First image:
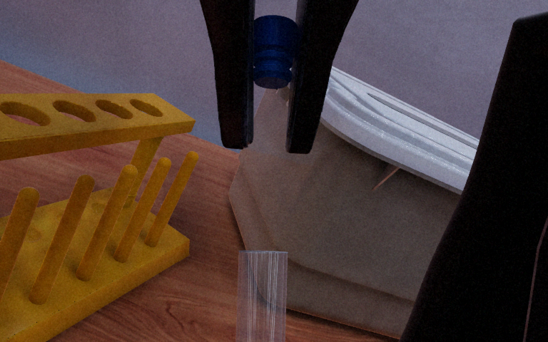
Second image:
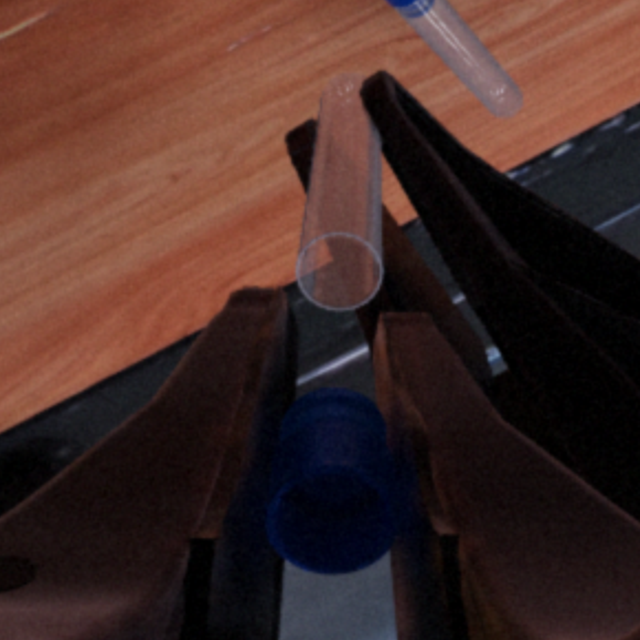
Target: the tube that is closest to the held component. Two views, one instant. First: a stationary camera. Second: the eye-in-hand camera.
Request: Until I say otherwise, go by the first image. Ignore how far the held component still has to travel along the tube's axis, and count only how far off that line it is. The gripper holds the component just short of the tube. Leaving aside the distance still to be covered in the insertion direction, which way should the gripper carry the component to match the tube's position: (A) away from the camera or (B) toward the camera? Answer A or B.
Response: B
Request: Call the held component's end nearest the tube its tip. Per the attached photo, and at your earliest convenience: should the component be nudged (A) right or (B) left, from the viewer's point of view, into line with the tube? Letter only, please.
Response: B
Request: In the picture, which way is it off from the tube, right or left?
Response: right
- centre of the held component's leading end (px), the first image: [271, 83]
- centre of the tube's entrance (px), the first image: [263, 251]
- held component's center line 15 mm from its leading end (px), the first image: [274, 31]
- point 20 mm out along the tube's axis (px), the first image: [265, 171]
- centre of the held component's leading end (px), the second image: [333, 424]
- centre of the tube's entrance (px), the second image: [339, 272]
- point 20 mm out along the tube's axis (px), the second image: [334, 343]
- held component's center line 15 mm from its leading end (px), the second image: [332, 511]
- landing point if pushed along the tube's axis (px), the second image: [345, 240]
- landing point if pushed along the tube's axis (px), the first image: [266, 252]
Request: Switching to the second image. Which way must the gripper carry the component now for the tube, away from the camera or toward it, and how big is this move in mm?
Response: Away from the camera, 5 mm.
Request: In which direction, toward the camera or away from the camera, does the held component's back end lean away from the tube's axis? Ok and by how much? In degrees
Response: away, 0.1°
